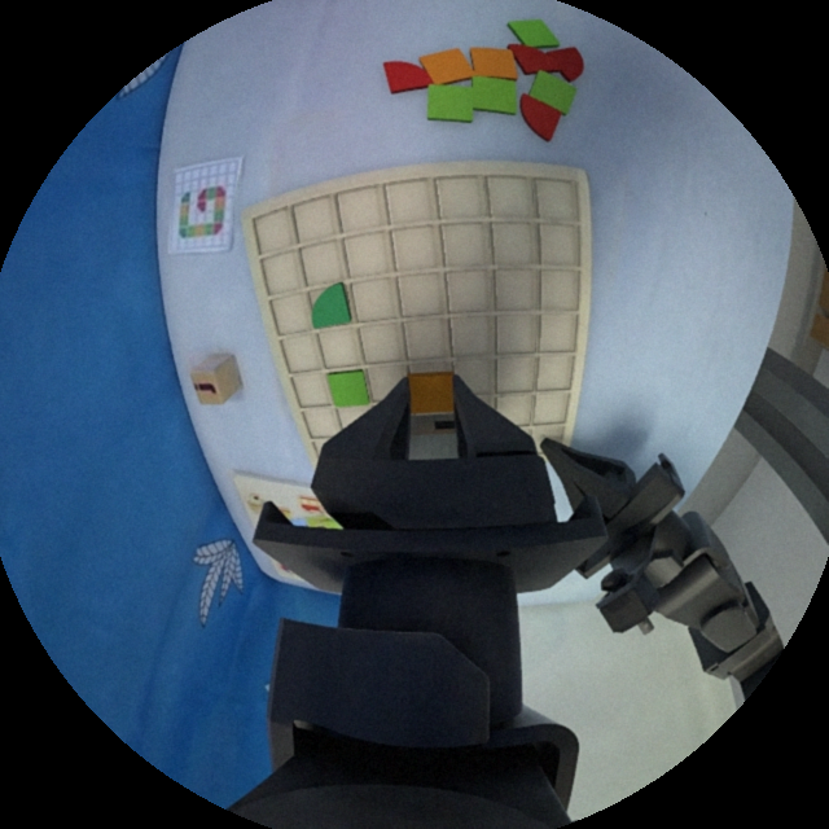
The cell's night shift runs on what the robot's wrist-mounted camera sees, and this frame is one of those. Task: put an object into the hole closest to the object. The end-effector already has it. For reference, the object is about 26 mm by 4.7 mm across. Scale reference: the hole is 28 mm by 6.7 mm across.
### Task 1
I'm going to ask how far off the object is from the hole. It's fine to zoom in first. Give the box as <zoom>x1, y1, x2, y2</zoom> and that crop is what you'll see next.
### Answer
<zoom>320, 340, 500, 520</zoom>
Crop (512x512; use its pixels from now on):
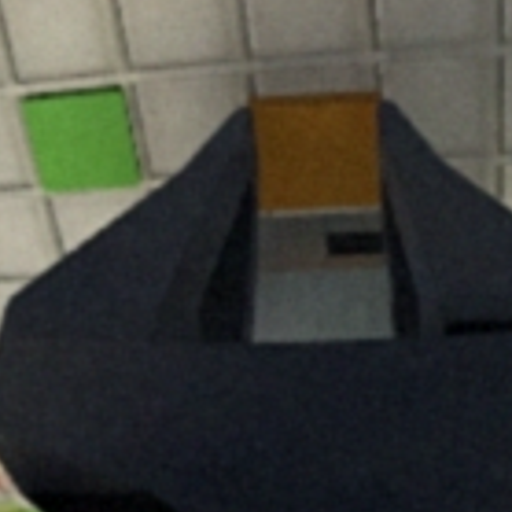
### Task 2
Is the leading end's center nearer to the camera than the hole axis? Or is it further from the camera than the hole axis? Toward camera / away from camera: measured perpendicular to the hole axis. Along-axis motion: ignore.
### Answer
Further
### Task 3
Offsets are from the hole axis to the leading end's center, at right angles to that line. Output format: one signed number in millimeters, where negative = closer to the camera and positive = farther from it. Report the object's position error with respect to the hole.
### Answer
5.0
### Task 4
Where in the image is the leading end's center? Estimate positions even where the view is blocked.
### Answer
(322, 201)
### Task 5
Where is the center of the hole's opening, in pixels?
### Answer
(390, 241)
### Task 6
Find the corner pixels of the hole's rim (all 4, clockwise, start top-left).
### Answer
(323, 233), (455, 226), (458, 250), (323, 256)
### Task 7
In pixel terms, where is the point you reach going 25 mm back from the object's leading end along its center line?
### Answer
(314, 104)
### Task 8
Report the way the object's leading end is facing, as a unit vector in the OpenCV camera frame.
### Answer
[0.11, 0.72, 0.69]
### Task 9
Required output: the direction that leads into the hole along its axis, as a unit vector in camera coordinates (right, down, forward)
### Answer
[0.12, 0.71, 0.69]
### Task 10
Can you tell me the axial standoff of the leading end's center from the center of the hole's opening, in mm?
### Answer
8.2 mm
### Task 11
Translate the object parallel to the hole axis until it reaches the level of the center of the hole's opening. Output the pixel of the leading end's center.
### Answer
(325, 229)
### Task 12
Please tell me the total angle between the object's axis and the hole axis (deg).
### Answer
0.9 deg
